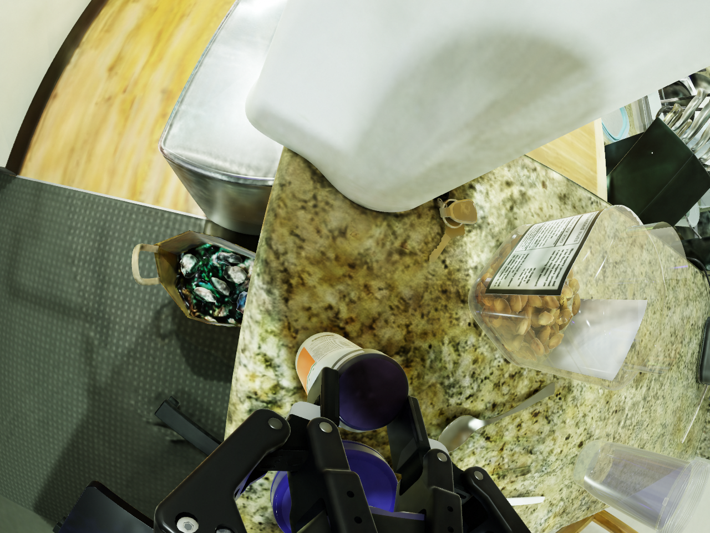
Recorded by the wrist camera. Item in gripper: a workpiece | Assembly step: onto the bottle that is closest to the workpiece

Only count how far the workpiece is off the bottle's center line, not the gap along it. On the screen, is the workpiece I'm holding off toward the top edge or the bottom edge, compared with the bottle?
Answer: top
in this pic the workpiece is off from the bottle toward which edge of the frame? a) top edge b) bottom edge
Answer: a
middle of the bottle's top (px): [362, 402]
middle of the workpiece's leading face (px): [363, 385]
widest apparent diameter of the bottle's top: 66 px
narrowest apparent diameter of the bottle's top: 59 px
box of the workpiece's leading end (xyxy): [324, 348, 399, 421]
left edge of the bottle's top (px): [329, 405]
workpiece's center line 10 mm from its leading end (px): [368, 391]
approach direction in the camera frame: [-0.27, 0.05, 0.96]
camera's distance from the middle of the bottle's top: 19.0 cm
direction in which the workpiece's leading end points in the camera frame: [-0.25, 0.05, 0.97]
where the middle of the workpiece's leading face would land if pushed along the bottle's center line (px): [359, 382]
